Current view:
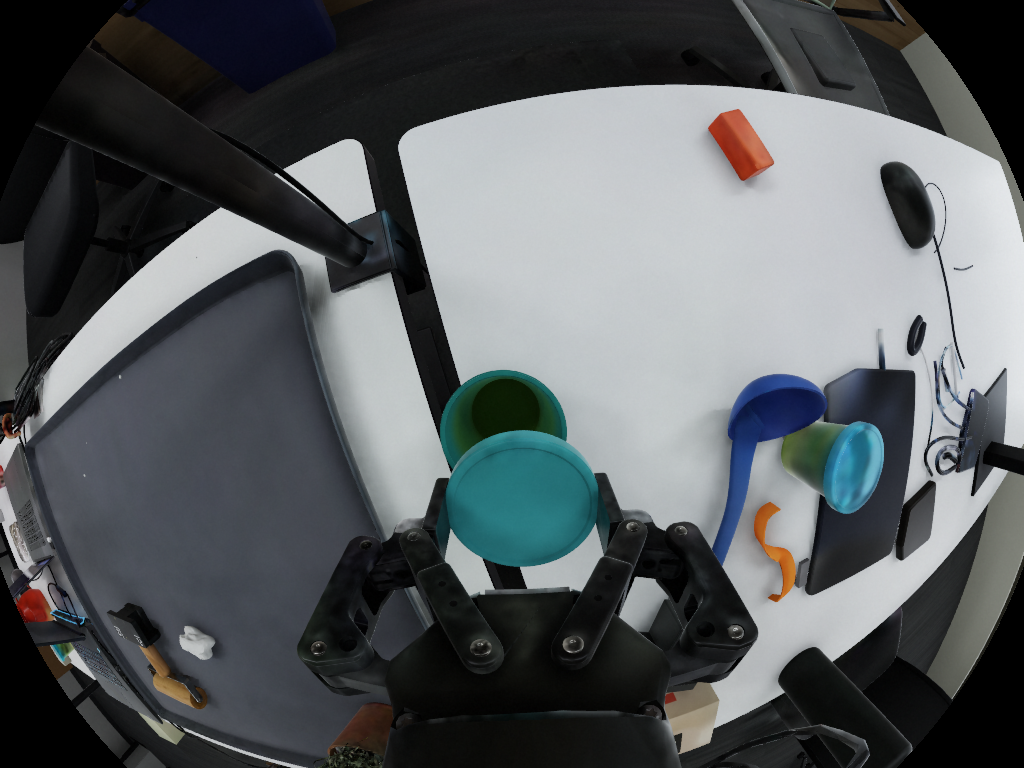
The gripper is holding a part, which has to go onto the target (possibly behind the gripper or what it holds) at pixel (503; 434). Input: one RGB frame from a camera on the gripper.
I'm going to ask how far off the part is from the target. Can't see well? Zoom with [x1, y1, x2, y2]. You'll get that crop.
[310, 310, 670, 670]
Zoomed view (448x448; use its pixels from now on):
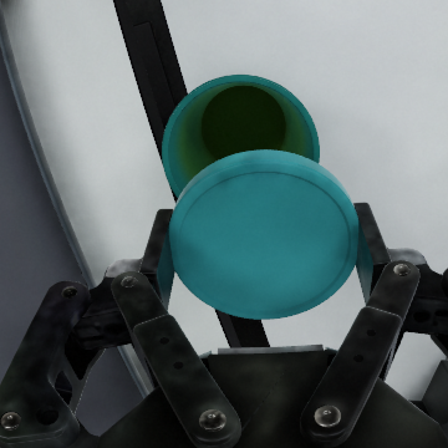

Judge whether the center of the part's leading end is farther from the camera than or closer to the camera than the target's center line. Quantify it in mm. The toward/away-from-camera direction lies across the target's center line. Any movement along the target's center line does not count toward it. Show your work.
Leading end at (264, 235), target at (240, 155)
Gap along the axis ≈ 20.5 mm
Pushed straight on, it lands at (263, 217)
Its miss has a component of 62.4 px farther from the camera
Scale that way ≈ 2.27 px/mm
Offset = 62.4 / 2.27 = 27.5 mm
=> farther, 27.5 mm

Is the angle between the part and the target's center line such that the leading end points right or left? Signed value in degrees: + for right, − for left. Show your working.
Leading end at (264, 235)
10 mm back along its center line: (264, 249)
If it were straight, that would be at (264, 245)
The difference has a component of 0.2 px left
At about 2.74 px/mm, that's 0.2 / 2.74 = 0.1 mm
Its rear end leans asin(0.1 / 10) = 1° that way, so its leading end points right
=> 1

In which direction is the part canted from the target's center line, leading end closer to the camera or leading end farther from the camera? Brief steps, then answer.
Leading end at (264, 235)
10 mm back along its center line: (264, 249)
If it were straight, that would be at (264, 245)
The difference has a component of 4.3 px farther from the camera
At about 2.46 px/mm, that's 4.3 / 2.46 = 1.7 mm
Its rear end leans asin(1.7 / 10) = 10° that way, so its leading end points closer to the camera
=> closer
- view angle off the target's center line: 13°
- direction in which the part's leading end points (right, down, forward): [0.01, -0.25, 0.97]
